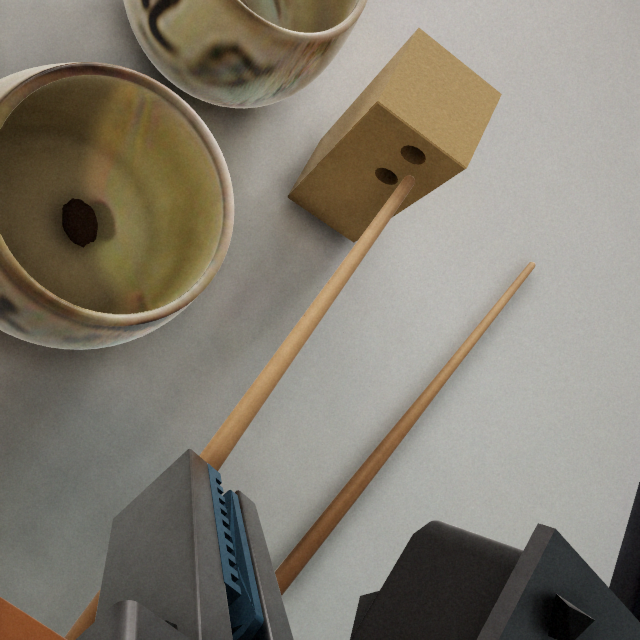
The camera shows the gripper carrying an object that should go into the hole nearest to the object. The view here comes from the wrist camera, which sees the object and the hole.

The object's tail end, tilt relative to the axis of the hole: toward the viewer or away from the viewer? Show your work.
If it were straight, the object would be seen about 56° from end-on
It's seen about 49° from end-on
Its tail end leans 56 - 49 = 7° toward the viewer, so its leading end points away from the viewer
=> Toward
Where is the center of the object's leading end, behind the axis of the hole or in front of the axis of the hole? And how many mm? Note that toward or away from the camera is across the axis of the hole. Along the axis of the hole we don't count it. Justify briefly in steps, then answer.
Leading end at [411, 177], hole at [413, 155]
Gap along the axis ≈ 4.1 mm
Pushed straight in, it lands at [416, 167]
Its miss has a component of 9.7 px away from the viewer
Scale that way ≈ 1.93 px/mm
Offset = 9.7 / 1.93 = 5.0 mm
=> Behind, 5.0 mm
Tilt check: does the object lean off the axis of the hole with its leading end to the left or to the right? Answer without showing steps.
Right
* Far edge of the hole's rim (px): [409, 162]
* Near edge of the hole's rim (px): [416, 147]
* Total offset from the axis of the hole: 5.8 mm
